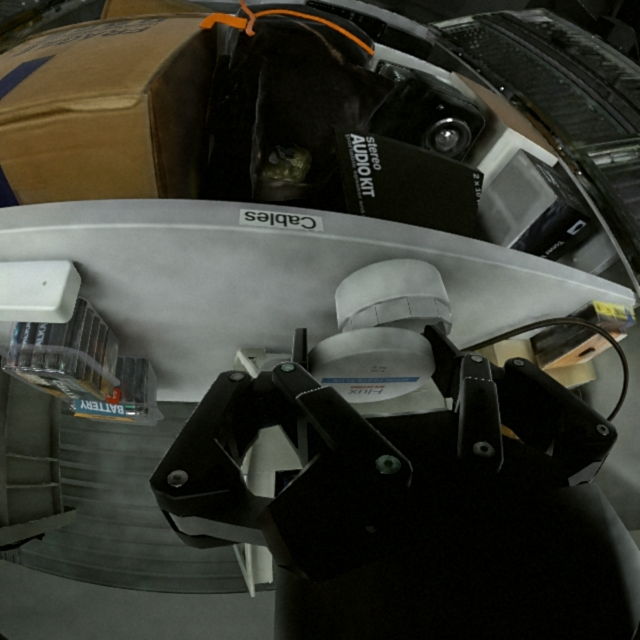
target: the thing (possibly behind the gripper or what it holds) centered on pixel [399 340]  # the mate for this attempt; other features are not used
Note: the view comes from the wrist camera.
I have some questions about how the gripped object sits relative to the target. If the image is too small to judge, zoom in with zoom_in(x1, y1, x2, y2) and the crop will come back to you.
zoom_in(170, 160, 510, 500)
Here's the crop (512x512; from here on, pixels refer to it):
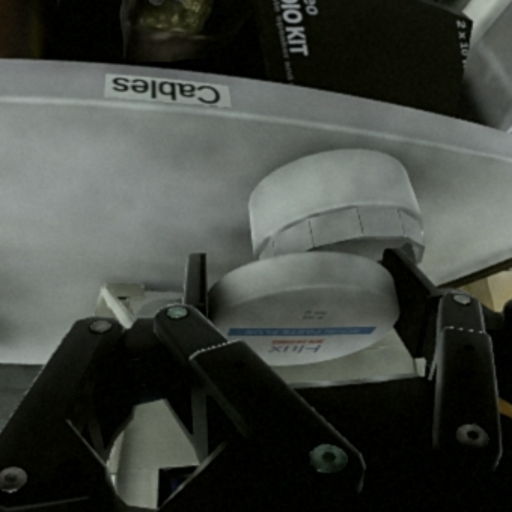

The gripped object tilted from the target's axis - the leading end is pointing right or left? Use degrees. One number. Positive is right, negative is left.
1

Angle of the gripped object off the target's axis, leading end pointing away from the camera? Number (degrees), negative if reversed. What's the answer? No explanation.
9

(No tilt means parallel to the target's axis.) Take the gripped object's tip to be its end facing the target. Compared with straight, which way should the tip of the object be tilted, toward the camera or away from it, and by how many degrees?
Toward the camera, 9°

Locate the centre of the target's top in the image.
(346, 271)

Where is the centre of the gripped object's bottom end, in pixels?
(299, 299)

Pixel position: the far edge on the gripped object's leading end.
(308, 333)

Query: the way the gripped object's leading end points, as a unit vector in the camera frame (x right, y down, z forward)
[-0.04, -0.83, 0.55]

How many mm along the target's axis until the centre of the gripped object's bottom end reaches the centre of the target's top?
7.8 mm

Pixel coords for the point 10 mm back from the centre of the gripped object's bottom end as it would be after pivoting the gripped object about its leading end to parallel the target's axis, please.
(303, 328)

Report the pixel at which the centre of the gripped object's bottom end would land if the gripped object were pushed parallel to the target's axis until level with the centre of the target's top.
(295, 278)
